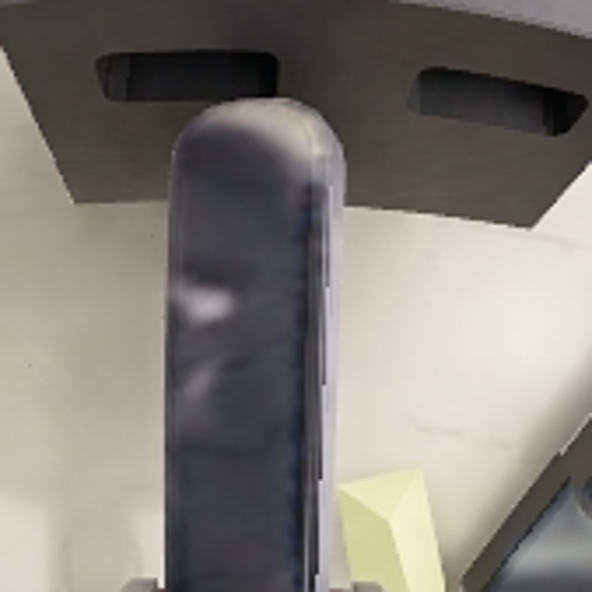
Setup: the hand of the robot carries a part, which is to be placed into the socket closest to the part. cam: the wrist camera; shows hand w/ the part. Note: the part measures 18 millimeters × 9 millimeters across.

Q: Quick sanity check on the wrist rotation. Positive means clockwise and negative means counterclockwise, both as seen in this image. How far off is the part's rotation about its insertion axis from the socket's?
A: -17°
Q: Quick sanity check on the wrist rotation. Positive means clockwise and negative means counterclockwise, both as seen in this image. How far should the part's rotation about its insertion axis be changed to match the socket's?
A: 17°
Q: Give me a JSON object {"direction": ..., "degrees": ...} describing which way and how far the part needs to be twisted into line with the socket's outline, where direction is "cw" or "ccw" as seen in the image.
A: {"direction": "cw", "degrees": 17}
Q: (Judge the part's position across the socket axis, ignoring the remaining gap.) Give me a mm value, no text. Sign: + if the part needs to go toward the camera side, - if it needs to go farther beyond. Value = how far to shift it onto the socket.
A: 1.7
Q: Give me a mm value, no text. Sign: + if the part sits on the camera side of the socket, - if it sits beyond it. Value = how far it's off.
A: -1.7
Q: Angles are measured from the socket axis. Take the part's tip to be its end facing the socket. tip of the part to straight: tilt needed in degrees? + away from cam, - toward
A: +12°
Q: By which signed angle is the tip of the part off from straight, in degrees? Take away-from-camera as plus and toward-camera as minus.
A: -12°
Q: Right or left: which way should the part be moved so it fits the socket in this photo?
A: left
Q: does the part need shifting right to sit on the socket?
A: no
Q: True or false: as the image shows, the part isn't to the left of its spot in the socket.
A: True
